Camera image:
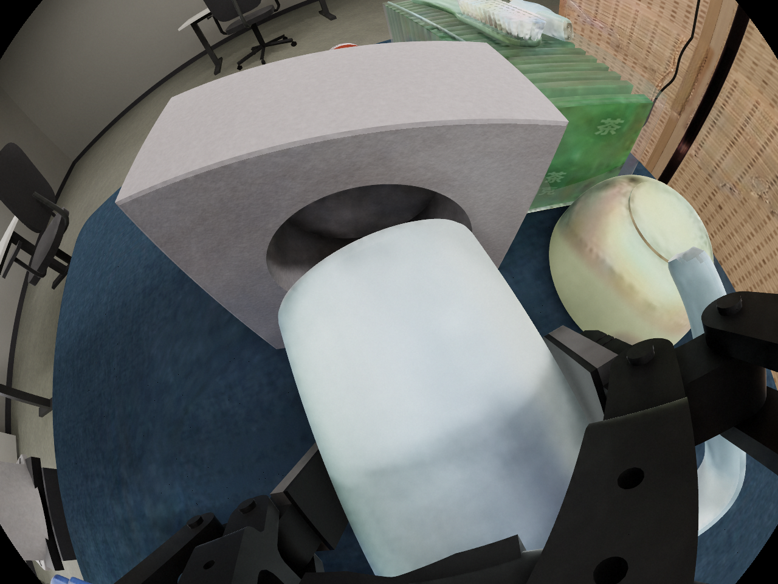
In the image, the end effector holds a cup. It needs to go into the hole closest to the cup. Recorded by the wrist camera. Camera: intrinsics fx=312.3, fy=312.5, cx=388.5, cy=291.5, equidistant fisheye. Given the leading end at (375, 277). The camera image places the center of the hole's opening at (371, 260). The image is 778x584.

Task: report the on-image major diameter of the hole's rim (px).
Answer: 208 px
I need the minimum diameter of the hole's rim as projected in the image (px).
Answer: 116 px
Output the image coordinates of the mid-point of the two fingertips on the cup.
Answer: (449, 415)
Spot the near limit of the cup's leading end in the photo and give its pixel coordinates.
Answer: (371, 228)
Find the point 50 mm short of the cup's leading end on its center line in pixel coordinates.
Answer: (448, 430)
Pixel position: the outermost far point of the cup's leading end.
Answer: (376, 304)
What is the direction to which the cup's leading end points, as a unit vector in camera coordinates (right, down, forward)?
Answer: [-0.42, -0.87, 0.27]
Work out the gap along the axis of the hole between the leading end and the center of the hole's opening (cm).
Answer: 1.0 cm
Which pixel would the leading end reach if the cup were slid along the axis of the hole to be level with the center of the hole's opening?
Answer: (370, 251)
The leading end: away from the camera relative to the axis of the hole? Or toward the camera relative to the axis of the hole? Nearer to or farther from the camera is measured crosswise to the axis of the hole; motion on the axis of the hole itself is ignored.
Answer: toward
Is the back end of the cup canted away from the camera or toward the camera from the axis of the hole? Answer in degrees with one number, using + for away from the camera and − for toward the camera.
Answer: 8.9
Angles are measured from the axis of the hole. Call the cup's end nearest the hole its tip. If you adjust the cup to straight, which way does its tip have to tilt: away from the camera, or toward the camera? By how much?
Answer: Away from the camera, 8.9 degrees
